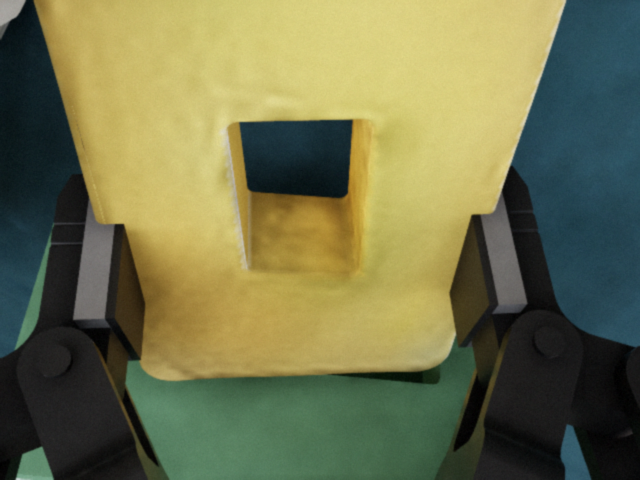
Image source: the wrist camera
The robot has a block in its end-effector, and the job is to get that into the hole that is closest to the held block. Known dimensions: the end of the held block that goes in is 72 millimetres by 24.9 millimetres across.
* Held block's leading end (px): (295, 336)
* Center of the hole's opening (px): (297, 315)
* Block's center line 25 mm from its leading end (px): (296, 271)
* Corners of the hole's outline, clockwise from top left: (168, 252), (442, 276), (440, 385), (146, 357)
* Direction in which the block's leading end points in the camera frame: [-0.04, 0.69, 0.73]
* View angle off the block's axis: 34.9 degrees
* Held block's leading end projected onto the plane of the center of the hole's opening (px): (297, 347)
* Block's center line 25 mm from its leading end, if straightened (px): (290, 302)
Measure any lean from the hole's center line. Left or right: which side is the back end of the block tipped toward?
Right
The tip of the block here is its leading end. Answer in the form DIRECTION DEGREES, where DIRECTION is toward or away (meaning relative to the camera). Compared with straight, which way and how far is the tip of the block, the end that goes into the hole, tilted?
toward 17.6
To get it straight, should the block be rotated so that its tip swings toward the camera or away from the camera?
Away from the camera
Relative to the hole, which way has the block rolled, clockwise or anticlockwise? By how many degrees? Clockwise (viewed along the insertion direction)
9.5 degrees anticlockwise
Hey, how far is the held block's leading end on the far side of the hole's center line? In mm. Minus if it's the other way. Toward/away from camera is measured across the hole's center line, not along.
-8.7
